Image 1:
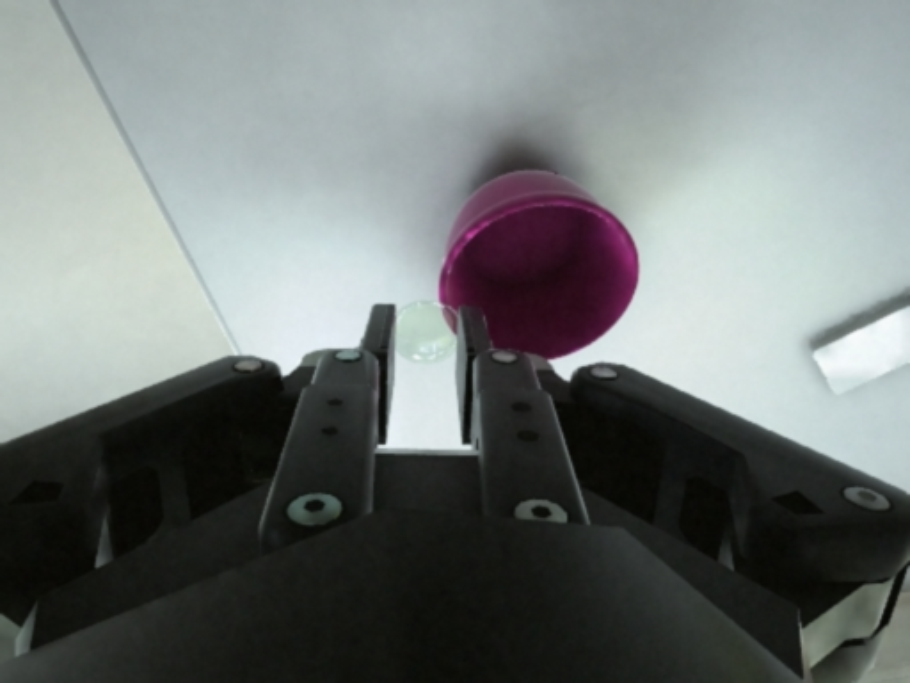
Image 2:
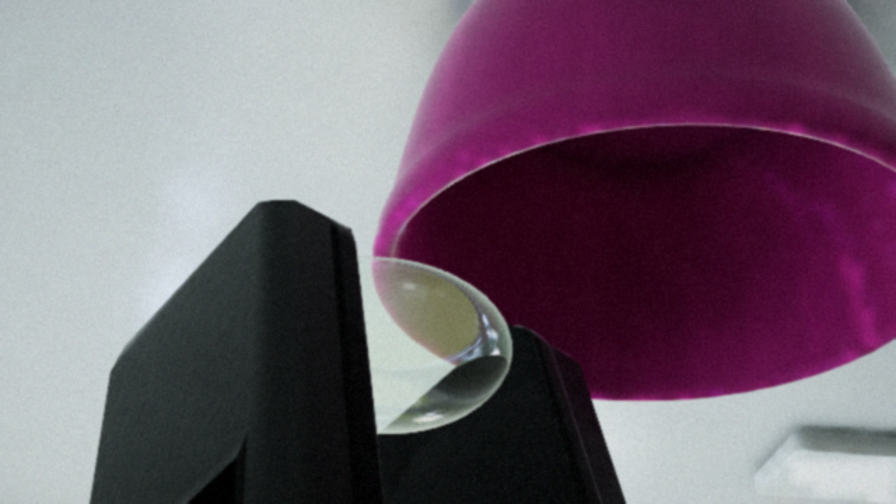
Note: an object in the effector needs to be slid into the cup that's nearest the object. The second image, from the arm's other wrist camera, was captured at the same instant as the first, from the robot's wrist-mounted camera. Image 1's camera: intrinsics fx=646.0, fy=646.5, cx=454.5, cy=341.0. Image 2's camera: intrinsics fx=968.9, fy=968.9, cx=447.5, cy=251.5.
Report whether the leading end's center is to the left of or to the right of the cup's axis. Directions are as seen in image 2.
left
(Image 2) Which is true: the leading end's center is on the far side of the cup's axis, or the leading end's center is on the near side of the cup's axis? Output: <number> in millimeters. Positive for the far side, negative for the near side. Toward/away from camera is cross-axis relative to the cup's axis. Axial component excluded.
-24
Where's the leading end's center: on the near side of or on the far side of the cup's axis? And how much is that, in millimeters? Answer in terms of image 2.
near side, 24 mm
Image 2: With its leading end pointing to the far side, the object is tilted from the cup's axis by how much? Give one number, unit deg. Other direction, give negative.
6
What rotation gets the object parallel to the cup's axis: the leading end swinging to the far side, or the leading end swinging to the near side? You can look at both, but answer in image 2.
near side
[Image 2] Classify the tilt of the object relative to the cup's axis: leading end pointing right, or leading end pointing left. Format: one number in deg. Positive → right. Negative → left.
-1
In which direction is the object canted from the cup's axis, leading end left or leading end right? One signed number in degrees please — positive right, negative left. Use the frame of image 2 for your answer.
-1
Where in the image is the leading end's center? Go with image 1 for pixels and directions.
(426, 326)
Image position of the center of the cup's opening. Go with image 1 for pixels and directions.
(539, 289)
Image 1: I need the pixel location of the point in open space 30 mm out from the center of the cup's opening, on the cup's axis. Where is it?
(561, 359)
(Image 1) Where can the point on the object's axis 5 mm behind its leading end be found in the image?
(426, 337)
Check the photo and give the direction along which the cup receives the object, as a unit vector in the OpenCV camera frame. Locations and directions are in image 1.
[-0.09, -0.65, 0.75]
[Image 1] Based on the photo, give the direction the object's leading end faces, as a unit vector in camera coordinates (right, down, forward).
[-0.03, -0.58, 0.81]
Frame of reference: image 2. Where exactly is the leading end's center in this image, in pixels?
(383, 317)
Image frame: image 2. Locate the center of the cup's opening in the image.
(653, 293)
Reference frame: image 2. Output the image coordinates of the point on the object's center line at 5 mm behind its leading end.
(377, 375)
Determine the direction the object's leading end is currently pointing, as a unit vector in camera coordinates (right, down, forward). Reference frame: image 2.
[0.04, -0.79, 0.61]
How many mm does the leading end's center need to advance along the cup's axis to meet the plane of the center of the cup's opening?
16 mm
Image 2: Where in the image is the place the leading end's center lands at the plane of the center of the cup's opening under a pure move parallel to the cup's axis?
(399, 152)
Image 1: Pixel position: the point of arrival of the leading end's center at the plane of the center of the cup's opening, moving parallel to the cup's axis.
(423, 291)
